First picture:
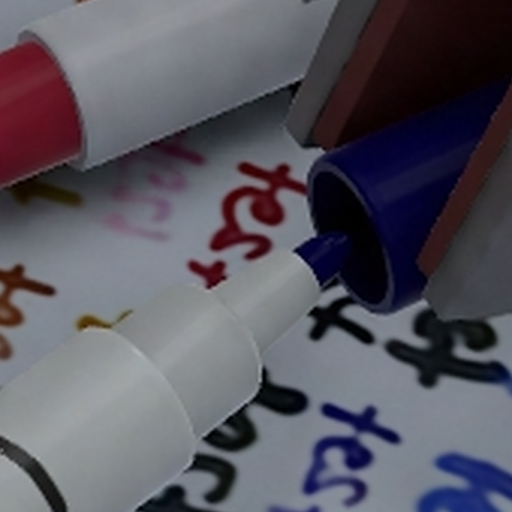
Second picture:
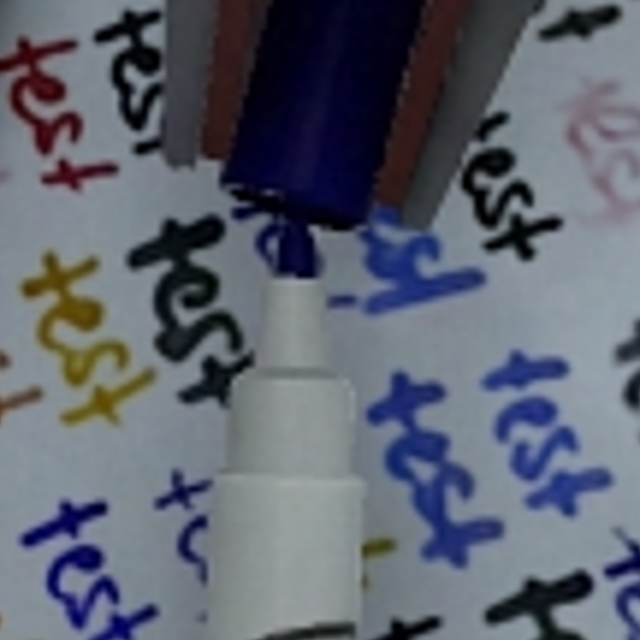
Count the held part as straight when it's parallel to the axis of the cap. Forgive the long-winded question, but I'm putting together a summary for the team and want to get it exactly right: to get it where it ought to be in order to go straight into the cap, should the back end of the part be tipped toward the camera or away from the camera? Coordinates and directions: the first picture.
Away
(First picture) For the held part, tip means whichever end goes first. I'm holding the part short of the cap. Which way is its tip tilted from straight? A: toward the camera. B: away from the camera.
B
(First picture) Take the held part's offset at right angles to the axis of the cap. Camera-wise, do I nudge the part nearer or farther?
farther
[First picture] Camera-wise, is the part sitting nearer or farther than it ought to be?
nearer
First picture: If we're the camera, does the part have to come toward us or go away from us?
away from us
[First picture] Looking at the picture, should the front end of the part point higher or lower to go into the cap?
lower
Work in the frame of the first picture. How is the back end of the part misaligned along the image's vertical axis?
Tilted down
